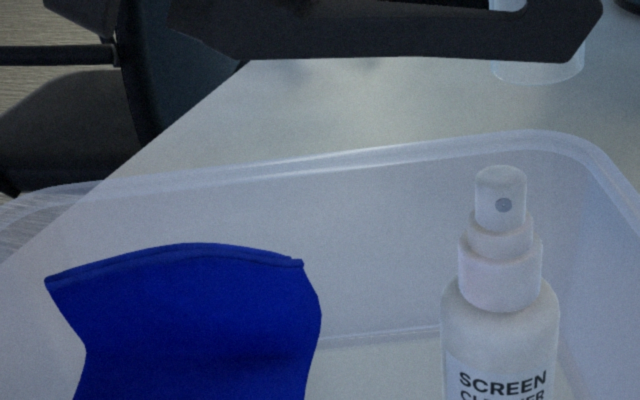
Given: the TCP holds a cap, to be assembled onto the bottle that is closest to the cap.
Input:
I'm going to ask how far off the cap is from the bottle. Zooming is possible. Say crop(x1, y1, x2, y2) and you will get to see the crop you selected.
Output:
crop(410, 20, 620, 230)
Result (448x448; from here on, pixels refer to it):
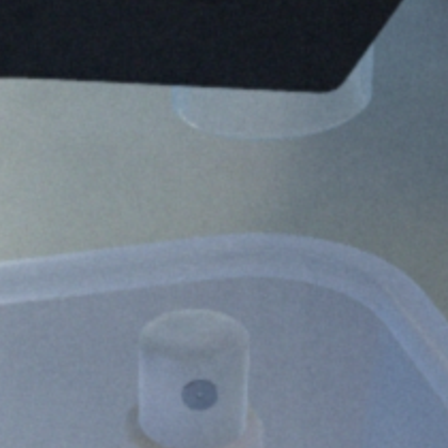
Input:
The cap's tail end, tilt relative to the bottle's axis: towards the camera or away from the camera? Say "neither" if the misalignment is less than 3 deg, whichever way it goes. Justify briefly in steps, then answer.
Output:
If it were straight, the cap would be seen about 68° from end-on
It's seen about 67° from end-on
Its tail end leans 68 - 67 = 1° towards the camera, so its bottom points away from the camera
Final answer: neither
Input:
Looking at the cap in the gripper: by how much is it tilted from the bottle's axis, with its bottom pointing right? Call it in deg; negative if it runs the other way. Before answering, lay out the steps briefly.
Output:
Bottom at (270, 102)
10 mm back along its center line: (270, 17)
If it were straight, that would be at (274, 16)
The difference has a component of 3.6 px left
At about 9.49 px/mm, that's 3.6 / 9.49 = 0.4 mm
Its tail end leans asin(0.4 / 10) = 2° that way, so its bottom points right
Final answer: +2
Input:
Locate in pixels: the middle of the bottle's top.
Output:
(194, 332)
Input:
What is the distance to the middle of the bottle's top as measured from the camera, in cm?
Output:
18.9 cm
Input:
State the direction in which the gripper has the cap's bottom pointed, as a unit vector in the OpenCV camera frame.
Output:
[0.17, 0.83, 0.53]
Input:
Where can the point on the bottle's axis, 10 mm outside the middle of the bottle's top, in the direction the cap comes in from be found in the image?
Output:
(195, 262)
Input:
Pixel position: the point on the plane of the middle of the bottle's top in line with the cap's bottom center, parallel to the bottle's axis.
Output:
(259, 331)
